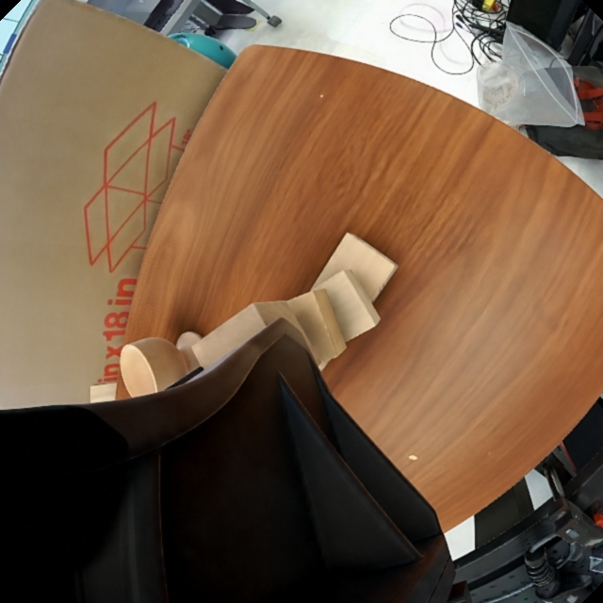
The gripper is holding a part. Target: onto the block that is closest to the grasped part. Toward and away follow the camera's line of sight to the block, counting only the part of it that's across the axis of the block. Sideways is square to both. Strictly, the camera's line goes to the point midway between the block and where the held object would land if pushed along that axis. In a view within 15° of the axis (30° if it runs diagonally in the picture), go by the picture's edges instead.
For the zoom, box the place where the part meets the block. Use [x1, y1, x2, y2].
[190, 220, 370, 400]
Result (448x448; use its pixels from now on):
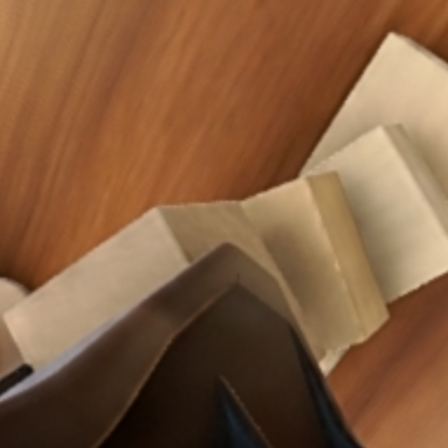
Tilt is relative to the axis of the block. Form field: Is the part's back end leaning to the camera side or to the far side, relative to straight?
The back end leans 9° to the camera side.
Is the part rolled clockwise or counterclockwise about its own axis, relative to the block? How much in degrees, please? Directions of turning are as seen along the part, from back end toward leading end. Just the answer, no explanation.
counterclockwise, 11 degrees
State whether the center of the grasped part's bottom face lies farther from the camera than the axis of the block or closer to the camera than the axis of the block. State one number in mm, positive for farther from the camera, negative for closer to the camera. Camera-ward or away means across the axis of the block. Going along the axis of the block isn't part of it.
6.9
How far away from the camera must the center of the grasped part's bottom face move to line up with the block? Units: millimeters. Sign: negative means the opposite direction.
-6.9
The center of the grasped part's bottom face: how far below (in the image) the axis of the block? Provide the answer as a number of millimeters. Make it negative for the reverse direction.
1.5
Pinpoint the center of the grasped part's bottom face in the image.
(209, 320)
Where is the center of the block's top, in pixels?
(262, 283)
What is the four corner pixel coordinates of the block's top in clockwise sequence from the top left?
(168, 229), (304, 174), (366, 343), (224, 379)
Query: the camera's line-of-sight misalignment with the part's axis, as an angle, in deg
26 degrees
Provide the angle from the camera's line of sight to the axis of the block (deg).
30 degrees
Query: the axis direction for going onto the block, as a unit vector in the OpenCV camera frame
[0.43, -0.12, 0.89]
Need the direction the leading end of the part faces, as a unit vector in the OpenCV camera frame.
[0.30, -0.04, 0.95]
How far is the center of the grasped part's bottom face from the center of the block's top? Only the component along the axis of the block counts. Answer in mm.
9.0 mm
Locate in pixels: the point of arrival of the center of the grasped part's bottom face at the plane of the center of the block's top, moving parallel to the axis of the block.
(235, 306)
